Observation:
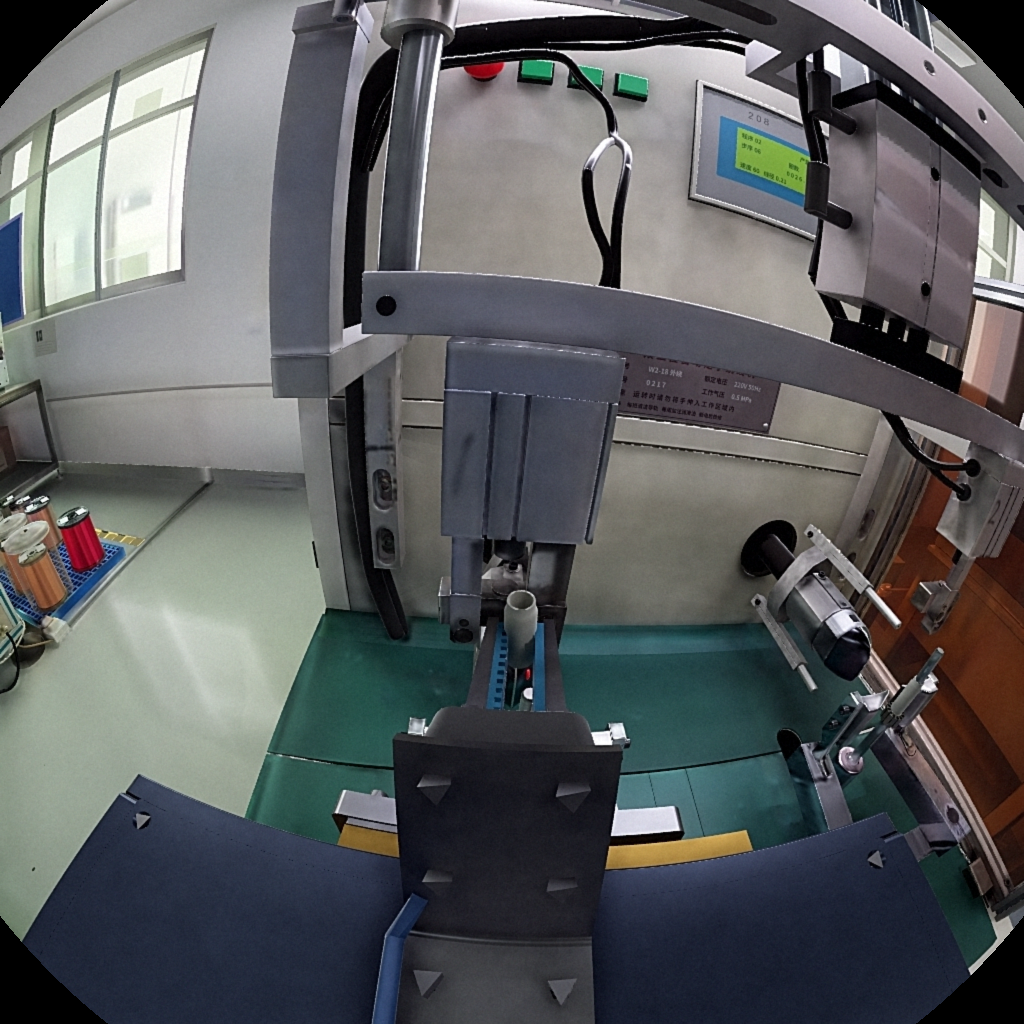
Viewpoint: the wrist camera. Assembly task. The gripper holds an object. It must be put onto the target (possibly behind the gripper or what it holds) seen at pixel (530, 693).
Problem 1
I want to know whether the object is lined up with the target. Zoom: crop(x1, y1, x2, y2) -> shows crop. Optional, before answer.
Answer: crop(440, 570, 580, 710)
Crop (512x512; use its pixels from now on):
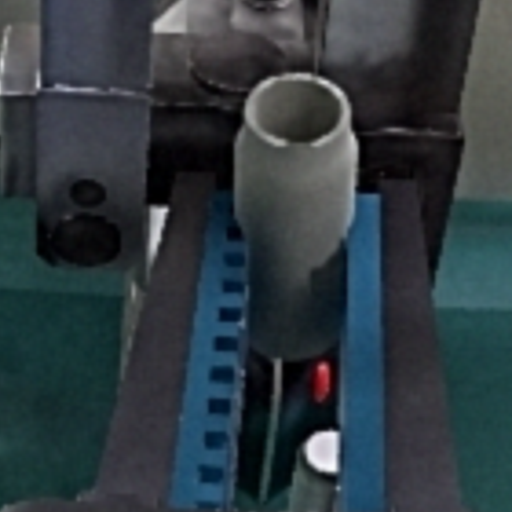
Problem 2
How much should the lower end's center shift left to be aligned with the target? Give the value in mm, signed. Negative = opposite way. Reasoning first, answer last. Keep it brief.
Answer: Lower end at (290, 319), target at (332, 451)
Gap along the axis ≈ 20.5 mm
Pushed straight on, it lands at (272, 444)
Its miss has a component of 60.6 px left
Scale that way ≈ 9.2 px/mm
Offset = 60.6 / 9.2 = 6.6 mm
Answer: -6.6
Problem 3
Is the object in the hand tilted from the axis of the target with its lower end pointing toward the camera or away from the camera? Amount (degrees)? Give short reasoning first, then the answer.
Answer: Lower end at (290, 319)
30 mm back along its center line: (297, 114)
If it were straight, that would be at (322, 92)
The difference has a component of 23.4 px toward the camera
At about 7.13 px/mm, that's 23.4 / 7.13 = 3.3 mm
Its top leans asin(3.3 / 30) = 6° that way, so its lower end points away from the camera
Answer: 6 degrees away
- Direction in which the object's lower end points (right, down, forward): [-0.01, 0.83, 0.56]
